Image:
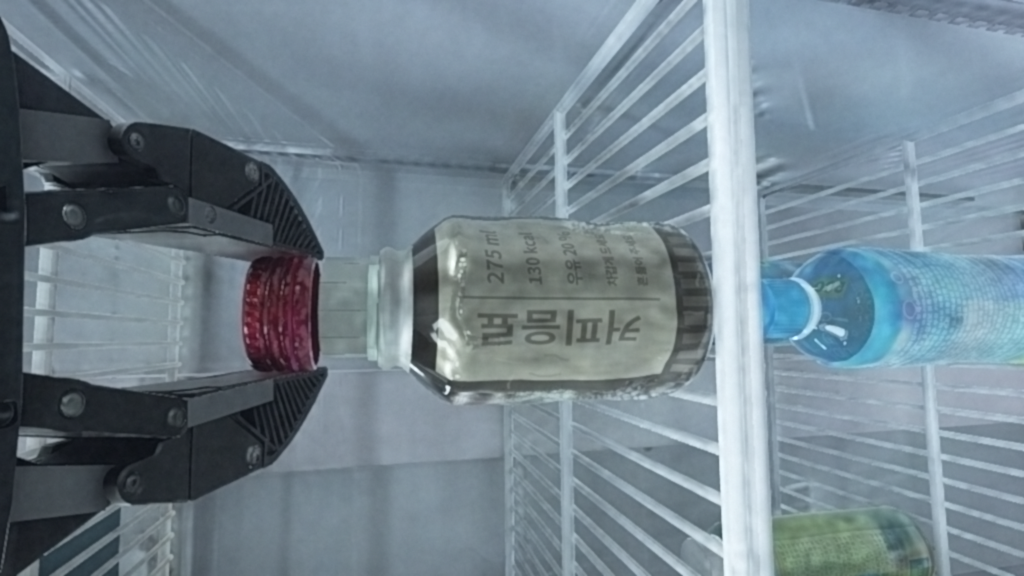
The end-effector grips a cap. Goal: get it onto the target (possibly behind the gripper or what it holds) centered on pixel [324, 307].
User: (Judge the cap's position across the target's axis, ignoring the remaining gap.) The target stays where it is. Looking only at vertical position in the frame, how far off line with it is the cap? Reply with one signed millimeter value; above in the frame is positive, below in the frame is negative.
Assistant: -2.0 mm
